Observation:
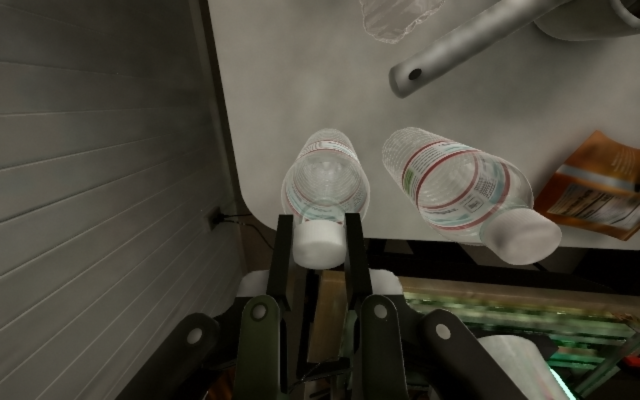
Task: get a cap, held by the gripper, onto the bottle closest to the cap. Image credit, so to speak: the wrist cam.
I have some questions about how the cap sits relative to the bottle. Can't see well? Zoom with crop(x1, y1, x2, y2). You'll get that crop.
crop(250, 160, 360, 270)
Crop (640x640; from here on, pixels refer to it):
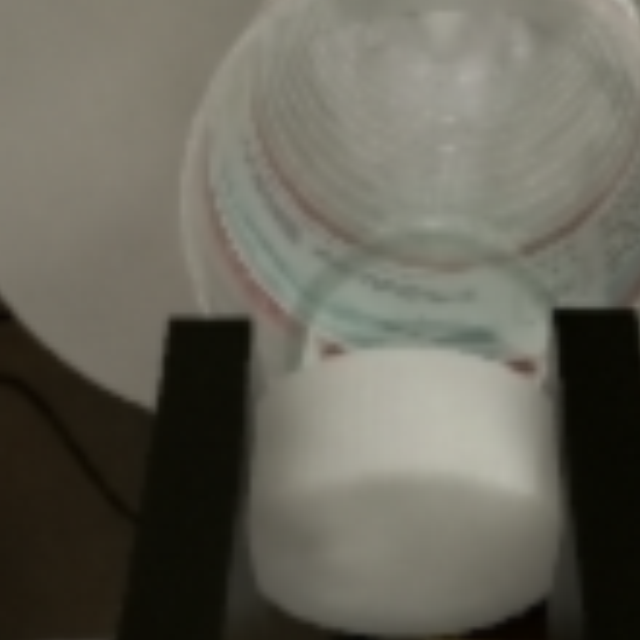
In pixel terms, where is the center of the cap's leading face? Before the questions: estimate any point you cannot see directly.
(404, 447)
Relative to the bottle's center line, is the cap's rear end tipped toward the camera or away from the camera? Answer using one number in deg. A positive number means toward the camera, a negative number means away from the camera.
-20
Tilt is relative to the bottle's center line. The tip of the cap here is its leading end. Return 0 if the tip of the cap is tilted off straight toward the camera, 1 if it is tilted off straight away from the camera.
0
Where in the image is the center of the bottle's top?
(429, 368)
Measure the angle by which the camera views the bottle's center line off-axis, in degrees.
32°
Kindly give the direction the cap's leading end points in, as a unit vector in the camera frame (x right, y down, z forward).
[0.00, -0.72, 0.70]
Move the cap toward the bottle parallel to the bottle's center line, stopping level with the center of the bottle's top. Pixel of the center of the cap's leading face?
(412, 366)
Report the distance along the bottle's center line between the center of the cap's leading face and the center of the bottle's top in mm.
12.9 mm
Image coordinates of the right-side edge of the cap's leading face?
(564, 450)
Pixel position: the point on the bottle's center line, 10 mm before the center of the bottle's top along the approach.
(424, 428)
